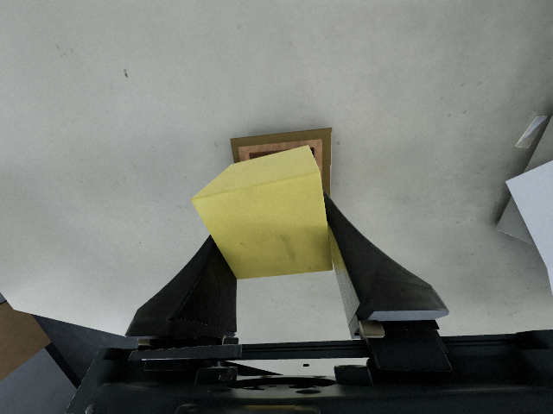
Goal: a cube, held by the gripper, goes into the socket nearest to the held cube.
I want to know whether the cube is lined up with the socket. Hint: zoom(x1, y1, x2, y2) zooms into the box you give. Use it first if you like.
zoom(200, 120, 340, 260)
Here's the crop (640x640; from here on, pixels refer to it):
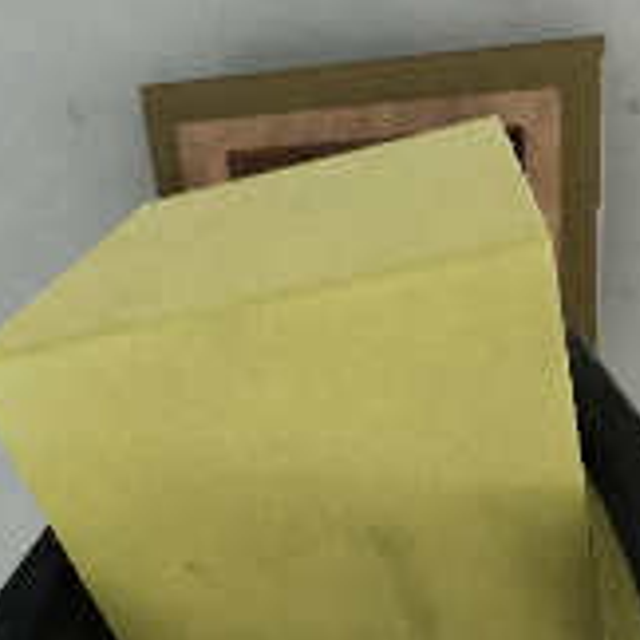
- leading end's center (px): (357, 325)
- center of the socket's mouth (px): (372, 297)
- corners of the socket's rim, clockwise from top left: (207, 152), (527, 124), (528, 434), (248, 437)
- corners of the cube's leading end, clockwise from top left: (142, 203), (498, 113), (548, 433), (254, 481)
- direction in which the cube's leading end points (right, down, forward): [0.09, -0.51, 0.86]
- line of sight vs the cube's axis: 25°

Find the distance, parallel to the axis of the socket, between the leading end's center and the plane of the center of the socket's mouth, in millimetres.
Hard to tell from this far: roughly 10 to 26 mm. A closer look would settle it.
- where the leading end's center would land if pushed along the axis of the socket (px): (372, 303)
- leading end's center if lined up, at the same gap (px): (358, 319)

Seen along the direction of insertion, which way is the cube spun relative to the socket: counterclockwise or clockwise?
It's spun counterclockwise.

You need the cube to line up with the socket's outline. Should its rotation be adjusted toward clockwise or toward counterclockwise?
It should be adjusted toward clockwise.

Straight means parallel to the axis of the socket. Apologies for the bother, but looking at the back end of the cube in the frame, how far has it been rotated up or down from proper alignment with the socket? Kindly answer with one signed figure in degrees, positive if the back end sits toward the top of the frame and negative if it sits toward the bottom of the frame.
-10°

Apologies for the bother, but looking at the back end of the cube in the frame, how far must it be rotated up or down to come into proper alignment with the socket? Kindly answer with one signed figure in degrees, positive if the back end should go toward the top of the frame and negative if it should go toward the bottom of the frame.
+10°

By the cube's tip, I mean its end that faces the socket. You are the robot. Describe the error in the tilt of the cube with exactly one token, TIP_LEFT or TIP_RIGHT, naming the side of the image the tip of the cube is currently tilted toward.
TIP_LEFT

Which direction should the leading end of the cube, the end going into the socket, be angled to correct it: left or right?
right
